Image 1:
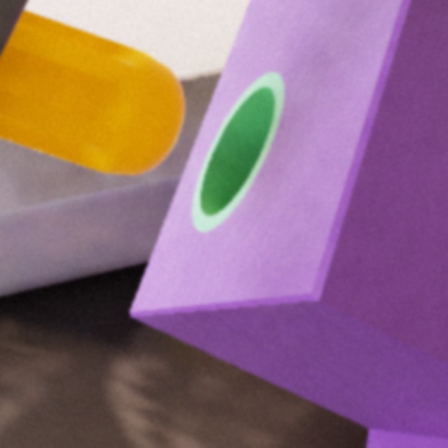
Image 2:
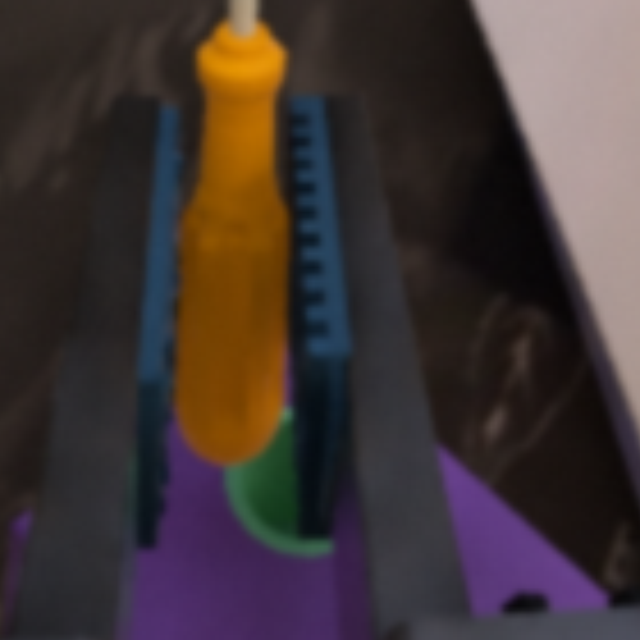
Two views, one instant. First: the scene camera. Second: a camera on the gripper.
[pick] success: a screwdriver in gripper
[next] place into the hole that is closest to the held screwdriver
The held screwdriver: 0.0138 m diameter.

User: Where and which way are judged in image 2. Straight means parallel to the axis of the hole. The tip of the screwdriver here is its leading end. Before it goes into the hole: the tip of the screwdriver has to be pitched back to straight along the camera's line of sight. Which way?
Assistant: Away from the lens
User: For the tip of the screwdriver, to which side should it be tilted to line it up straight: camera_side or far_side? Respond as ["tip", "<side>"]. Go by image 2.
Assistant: ["tip", "far_side"]
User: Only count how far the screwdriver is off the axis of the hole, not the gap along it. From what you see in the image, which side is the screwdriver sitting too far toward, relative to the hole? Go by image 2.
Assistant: The left
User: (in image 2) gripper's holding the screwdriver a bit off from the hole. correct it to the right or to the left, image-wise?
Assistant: to the right
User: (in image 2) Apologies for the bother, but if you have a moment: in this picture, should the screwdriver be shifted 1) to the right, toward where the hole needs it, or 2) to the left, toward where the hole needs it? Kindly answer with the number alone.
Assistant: 1
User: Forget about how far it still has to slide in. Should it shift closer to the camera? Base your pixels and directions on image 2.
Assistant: No
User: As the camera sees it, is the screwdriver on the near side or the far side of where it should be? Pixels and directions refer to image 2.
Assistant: the near side
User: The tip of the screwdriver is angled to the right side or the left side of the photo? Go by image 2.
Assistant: It is angled to the right side.
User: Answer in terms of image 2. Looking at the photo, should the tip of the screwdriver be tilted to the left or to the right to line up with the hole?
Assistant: To the left.
